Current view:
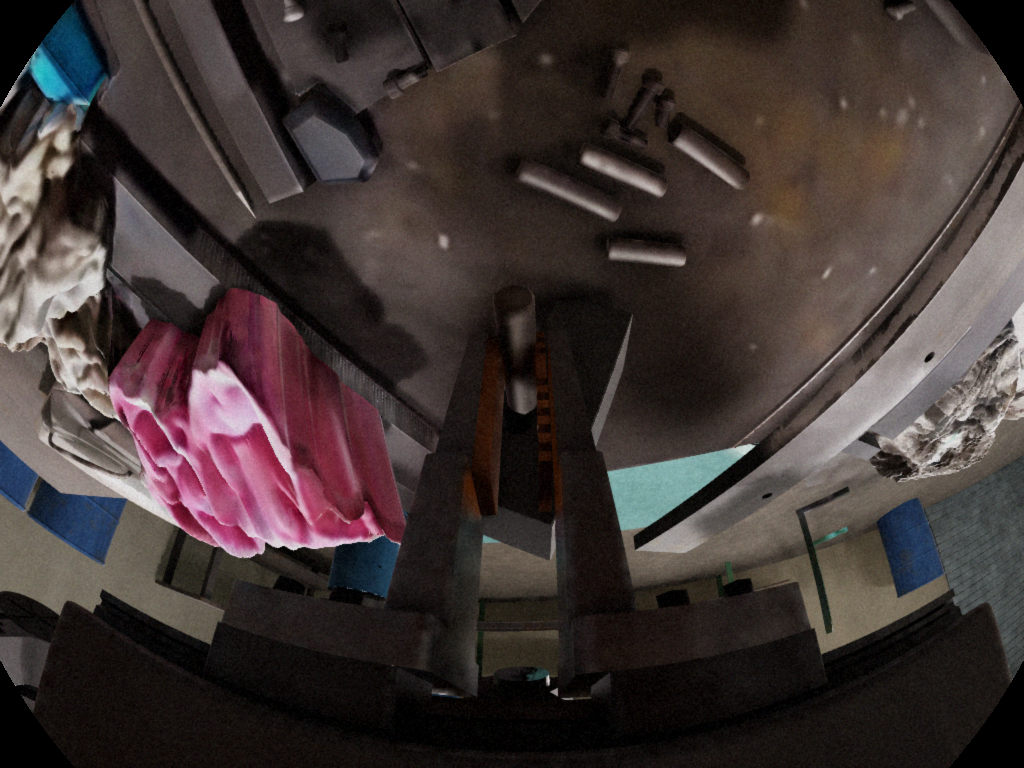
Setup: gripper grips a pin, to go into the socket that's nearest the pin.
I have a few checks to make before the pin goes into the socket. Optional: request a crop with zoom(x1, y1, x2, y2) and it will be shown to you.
zoom(460, 340, 590, 470)
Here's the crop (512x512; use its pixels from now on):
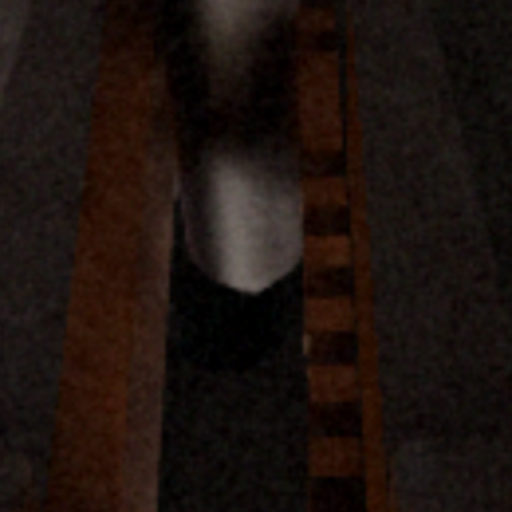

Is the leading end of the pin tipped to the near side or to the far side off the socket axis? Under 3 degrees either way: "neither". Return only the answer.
far side

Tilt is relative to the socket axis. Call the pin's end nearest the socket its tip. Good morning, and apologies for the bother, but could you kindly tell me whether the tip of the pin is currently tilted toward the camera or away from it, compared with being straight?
Away

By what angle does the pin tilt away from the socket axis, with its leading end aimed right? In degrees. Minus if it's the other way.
1

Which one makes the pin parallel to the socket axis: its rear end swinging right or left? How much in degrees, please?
right, 1 degree

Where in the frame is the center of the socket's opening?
(228,320)

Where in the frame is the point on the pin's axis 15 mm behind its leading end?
(240,160)

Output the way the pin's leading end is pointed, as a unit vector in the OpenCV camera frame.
[0.07, 0.57, 0.82]

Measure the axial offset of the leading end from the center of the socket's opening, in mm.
5 mm

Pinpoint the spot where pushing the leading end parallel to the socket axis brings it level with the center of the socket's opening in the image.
(253,318)
